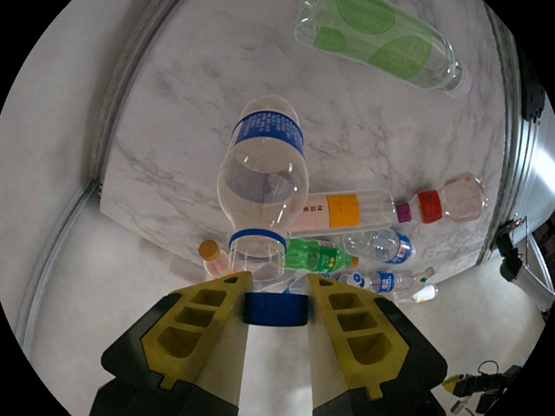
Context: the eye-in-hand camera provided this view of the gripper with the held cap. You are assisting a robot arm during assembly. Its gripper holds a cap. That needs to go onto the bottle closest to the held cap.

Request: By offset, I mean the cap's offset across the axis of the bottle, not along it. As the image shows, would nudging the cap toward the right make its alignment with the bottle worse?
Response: Yes
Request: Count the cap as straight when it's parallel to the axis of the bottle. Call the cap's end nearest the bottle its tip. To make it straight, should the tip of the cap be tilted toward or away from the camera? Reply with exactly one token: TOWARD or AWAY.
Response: AWAY
